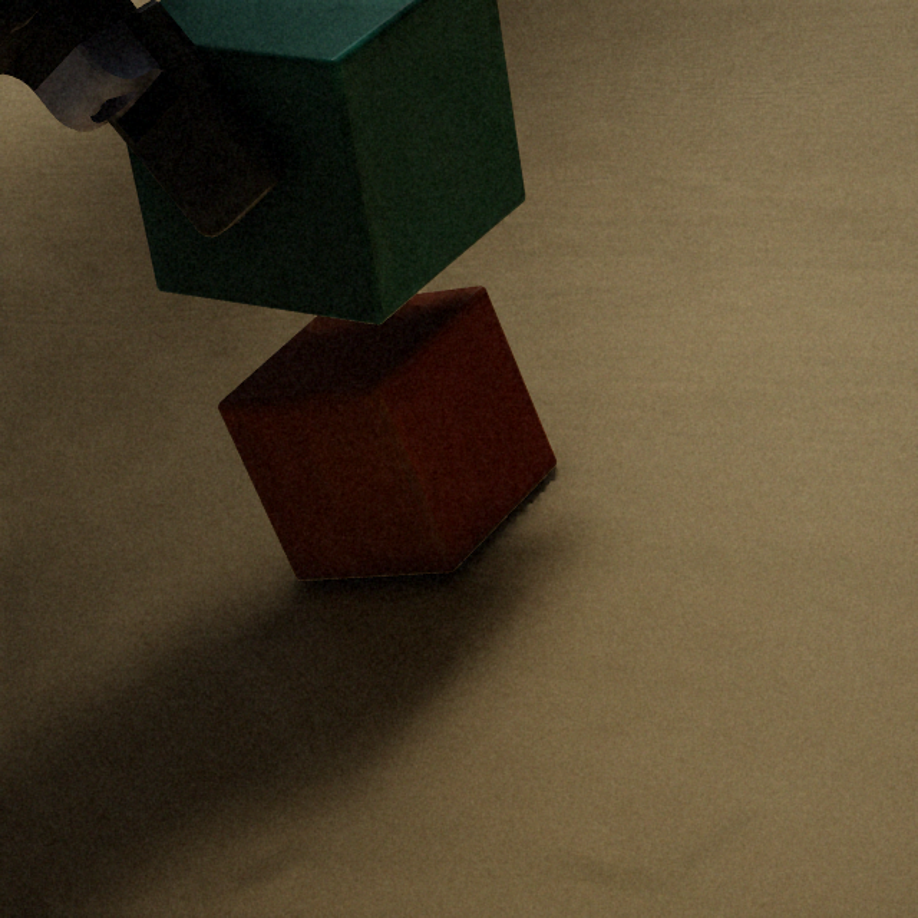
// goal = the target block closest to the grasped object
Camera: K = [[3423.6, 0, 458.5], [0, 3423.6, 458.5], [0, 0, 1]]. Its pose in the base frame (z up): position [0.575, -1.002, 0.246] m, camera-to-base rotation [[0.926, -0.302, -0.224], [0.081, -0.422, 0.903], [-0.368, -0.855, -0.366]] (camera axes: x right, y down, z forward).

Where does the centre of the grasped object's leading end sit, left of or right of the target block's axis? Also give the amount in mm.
6.0 mm right
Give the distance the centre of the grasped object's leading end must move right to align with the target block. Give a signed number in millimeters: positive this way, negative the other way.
-6.0
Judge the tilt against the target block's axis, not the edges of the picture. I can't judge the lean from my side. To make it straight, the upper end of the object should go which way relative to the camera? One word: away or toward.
away
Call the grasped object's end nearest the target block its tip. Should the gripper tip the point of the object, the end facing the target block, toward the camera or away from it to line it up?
Toward the camera
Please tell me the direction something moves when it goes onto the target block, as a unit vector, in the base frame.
[0.00, 0.00, -1.00]
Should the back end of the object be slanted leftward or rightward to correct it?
It should be slanted leftward.
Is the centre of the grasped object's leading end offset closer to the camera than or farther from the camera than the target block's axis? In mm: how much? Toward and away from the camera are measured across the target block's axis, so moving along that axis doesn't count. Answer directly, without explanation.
4.0 mm closer
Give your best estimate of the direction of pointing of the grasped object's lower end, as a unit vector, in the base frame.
[-0.23, 0.09, -0.97]
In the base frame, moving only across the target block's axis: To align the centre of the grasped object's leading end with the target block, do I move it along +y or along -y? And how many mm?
2.3 mm +y
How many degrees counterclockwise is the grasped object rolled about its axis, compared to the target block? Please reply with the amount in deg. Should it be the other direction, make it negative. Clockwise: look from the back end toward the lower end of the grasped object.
0
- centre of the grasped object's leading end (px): (343, 247)
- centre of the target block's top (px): (349, 343)
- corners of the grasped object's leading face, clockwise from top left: (155, 293), (310, 173), (529, 201), (380, 329)
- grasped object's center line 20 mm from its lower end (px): (325, 147)
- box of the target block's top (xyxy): [211, 281, 487, 405]
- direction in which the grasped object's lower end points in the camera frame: [0.15, 0.86, 0.49]
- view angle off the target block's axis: 71 degrees
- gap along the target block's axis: 18.8 mm
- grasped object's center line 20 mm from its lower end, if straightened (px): (301, 149)
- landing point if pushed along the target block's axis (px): (382, 337)
